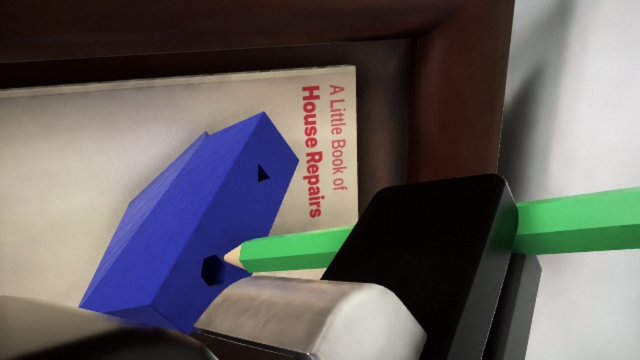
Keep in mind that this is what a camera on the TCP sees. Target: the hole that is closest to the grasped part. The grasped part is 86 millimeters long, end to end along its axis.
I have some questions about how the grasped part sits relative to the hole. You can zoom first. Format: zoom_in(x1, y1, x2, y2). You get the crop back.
zoom_in(150, 150, 360, 360)
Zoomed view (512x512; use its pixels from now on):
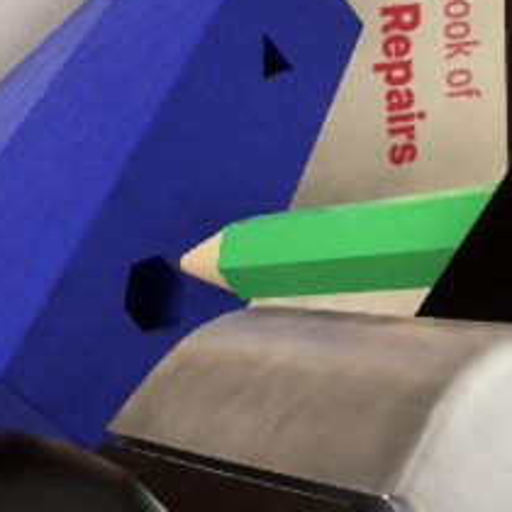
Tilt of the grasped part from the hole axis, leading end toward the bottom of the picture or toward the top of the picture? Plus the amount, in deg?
5° up
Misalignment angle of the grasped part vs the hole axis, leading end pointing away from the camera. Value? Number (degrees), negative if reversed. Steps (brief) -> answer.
If it were straight, the grasped part would be seen about 45° from end-on
It's seen about 38° from end-on
Its rear end leans 45 - 38 = 7° nearer to the camera, so its leading end points further from the camera
So: 7
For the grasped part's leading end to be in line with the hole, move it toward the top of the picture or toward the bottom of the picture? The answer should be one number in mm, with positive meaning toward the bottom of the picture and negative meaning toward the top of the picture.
2.7
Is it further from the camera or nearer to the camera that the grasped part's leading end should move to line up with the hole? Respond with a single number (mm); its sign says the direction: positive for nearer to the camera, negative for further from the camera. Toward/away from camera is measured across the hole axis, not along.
-3.4
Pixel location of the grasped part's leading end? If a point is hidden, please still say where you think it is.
(171, 264)
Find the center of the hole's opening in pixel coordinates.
(155, 296)
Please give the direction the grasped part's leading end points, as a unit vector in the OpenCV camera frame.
[-0.77, 0.18, 0.61]
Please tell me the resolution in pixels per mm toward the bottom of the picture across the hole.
9.7
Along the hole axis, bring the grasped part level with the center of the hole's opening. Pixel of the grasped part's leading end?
(126, 275)
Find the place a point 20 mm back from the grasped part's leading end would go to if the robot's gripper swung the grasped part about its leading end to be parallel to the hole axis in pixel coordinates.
(332, 227)
